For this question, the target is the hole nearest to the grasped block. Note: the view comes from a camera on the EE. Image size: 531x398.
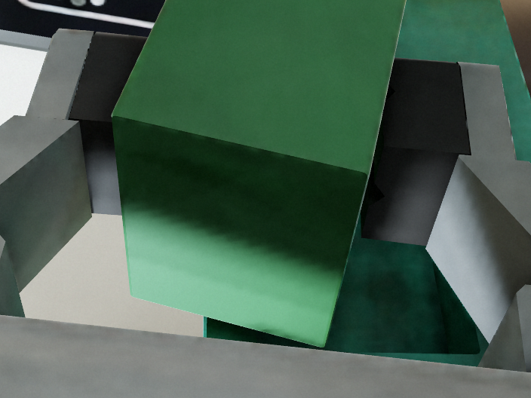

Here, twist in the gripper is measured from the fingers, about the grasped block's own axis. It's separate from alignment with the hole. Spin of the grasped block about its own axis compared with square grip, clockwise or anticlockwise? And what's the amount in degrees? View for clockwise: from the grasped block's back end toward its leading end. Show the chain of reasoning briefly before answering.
Across its leading end, its midline runs from x=172, y=185 to x=351, y=228
Square in the fingers, that would run from x=169, y=197 to x=352, y=215
So it's rolled about 10° clockwise
Final answer: 10° clockwise
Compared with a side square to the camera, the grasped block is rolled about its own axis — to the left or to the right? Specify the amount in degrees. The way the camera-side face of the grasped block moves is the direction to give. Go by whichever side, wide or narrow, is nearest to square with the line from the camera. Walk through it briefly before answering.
Across its leading end, its midline runs from x=172, y=185 to x=351, y=228
Square to the camera, that would run from x=169, y=196 to x=352, y=216
So it's rolled about 9° to the left
Final answer: 9° left
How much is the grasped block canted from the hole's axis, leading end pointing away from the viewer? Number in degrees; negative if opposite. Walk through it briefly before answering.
Leading end at x=260, y=206
30 mm back along its center line: x=275, y=57
If it were straight, that would be at x=275, y=55
The difference has a component of 1.9 px toward the viewer
At about 6.01 px/mm, that's 1.9 / 6.01 = 0.3 mm
Its back end leans asin(0.3 / 30) = 1° that way, so its leading end points away from the viewer
Final answer: 1
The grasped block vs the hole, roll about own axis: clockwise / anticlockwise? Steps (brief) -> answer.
Across its leading end, its midline runs from x=172, y=185 to x=351, y=228
Matched to the hole, that would run from x=168, y=204 to x=352, y=208
So it's rolled about 15° clockwise
Final answer: clockwise
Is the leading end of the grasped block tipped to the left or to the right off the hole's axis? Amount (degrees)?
0°
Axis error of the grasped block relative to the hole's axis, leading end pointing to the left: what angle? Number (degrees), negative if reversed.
0
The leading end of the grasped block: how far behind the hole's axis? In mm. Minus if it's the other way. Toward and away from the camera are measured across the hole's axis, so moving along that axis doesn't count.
-3.4
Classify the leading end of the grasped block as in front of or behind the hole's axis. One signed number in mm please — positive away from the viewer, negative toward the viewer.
-3.4
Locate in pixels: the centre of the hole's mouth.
x=353, y=221
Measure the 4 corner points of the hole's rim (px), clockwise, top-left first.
x=249, y=114, x=431, y=117, x=481, y=354, x=257, y=350
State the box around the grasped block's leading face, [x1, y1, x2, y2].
[128, 92, 373, 350]
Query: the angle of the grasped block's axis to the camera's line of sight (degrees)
36
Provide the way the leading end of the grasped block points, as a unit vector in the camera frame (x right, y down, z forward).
[0.00, 0.65, 0.76]
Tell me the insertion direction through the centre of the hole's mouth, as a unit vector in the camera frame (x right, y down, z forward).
[0.00, 0.65, 0.76]
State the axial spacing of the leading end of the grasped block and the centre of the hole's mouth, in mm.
4.3
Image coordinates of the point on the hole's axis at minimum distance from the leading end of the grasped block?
x=357, y=204
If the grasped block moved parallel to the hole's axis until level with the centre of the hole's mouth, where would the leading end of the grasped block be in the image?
x=258, y=223
